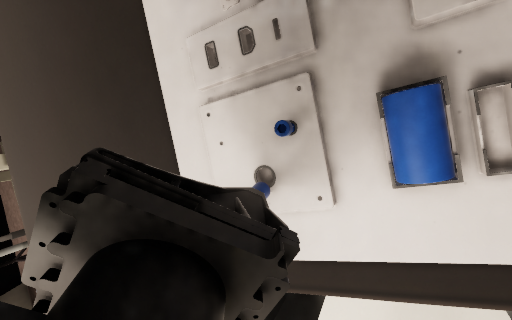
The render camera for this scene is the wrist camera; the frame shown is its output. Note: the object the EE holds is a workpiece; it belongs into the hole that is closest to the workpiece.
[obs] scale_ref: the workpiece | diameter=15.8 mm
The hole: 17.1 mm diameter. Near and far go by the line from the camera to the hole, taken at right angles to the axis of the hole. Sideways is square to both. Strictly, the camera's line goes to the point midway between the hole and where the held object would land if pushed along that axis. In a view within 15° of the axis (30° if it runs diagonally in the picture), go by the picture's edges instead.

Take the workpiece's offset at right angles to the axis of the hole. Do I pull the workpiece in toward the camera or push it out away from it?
Pull it in toward the camera, 5.6 mm.
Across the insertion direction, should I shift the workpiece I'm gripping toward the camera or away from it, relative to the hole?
I should shift it toward the camera.
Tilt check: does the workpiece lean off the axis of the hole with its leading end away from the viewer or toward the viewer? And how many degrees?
Can't tell exactly from this view: probably between 10.0 degrees toward and 19.0 degrees away. A closer look or another angle would help.
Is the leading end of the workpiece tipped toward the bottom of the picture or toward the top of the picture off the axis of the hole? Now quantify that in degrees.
Unclear from this view: probably between 30.0 degrees up and 0.0 degrees. A closer look or another angle would help.
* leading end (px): (261, 190)
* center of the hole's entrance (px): (264, 177)
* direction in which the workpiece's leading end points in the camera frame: [0.32, -0.21, 0.92]
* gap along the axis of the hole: 0.58 cm
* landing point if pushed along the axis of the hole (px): (264, 188)
